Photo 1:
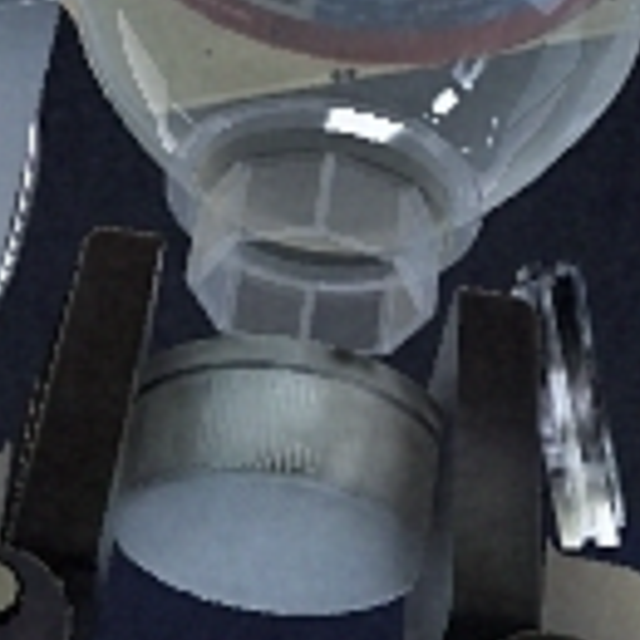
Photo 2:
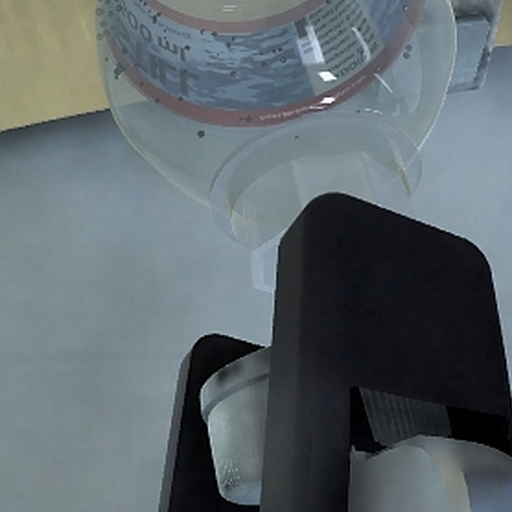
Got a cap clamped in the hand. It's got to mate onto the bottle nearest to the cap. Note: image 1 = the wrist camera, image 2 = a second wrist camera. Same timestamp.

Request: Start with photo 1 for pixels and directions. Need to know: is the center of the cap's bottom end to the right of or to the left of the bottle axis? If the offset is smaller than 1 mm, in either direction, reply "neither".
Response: neither
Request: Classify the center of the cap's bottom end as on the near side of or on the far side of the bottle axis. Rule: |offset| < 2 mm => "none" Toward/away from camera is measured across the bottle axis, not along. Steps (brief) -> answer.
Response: Photo 1: leading end at (285, 422), bottle at (309, 296)
Photo 2: leading end at (324, 378), bottle at (335, 258)
Let g be the gap along the axis, d the offset away from photo 1's camera, and s the offset to the right in photo 1
s ≈ -0.6 mm
In photo 1 it looks 11.1 mm out along the axis: 0.84 g + 0.54 d = 11.1
In photo 2 it looks -4.5 mm across the axis (right is positive): 0.82 d + 0.57 s = -4.5
Solving: g = 16.5 mm, d = -5.1 mm
So: Near side
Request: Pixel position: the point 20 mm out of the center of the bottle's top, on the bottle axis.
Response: (283, 486)
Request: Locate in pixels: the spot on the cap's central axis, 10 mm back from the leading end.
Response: (271, 525)
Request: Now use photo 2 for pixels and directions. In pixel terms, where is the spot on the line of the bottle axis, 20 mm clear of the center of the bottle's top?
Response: (371, 403)
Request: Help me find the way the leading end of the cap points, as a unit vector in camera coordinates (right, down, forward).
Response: [-0.17, -0.78, 0.60]
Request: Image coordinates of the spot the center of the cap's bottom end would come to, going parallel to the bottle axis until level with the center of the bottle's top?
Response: (298, 258)
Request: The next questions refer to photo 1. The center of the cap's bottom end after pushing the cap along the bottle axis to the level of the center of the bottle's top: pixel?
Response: (307, 265)
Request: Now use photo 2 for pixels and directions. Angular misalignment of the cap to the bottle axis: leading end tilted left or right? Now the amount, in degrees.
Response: 0°
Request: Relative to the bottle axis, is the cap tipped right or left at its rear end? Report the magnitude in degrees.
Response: 0°
